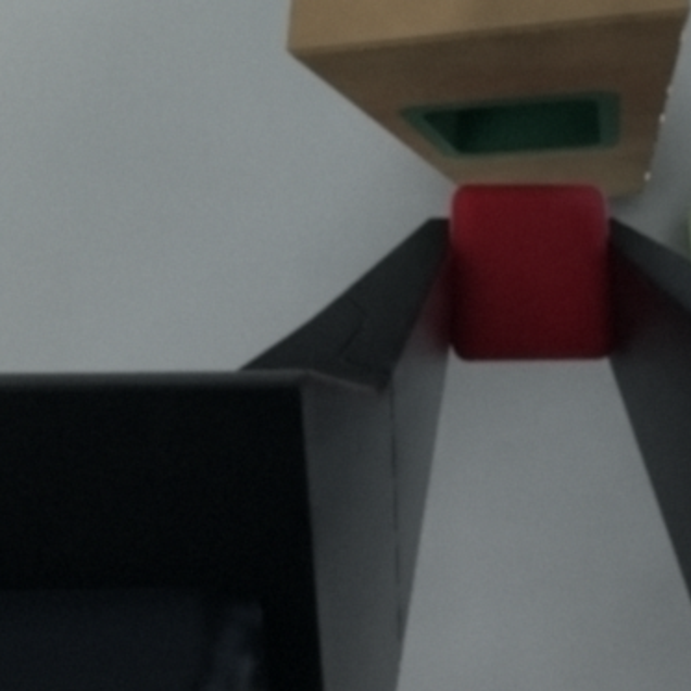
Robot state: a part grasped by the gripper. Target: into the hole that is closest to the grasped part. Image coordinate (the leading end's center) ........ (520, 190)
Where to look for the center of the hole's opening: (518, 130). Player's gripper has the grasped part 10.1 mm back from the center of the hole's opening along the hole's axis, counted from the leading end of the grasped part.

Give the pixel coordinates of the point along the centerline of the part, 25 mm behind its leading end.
(523, 341)
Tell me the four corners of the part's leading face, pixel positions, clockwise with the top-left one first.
(454, 181), (606, 182), (572, 196), (450, 196)
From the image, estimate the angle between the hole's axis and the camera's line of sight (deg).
74°
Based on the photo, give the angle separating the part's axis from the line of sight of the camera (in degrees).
84°
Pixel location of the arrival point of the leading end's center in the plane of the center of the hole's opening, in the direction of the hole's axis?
(517, 135)
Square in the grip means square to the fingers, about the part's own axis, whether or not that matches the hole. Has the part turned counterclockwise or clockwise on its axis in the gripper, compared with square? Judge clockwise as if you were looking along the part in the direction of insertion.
Clockwise
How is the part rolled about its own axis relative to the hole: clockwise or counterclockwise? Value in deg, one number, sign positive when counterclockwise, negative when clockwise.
-16
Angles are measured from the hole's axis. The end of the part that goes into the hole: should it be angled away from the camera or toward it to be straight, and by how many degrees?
Away from the camera, 5°
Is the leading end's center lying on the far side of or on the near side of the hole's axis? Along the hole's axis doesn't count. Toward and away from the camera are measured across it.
Far side
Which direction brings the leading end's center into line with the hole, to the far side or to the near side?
Near side
